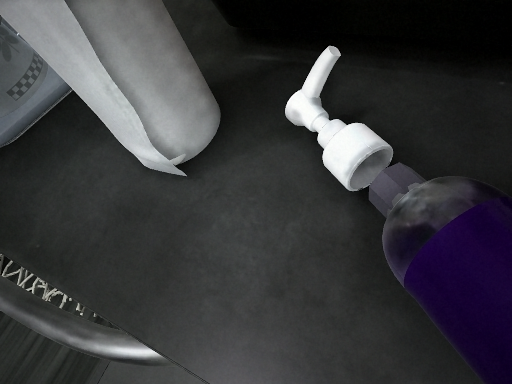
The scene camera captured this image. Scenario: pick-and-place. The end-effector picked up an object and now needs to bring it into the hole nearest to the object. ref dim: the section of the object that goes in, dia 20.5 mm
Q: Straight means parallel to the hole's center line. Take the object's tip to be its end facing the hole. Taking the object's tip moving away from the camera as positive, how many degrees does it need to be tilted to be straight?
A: -12.8°
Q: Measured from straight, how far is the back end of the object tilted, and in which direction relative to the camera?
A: 12.8°, toward the camera
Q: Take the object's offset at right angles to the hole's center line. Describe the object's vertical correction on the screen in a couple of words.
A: Move it down
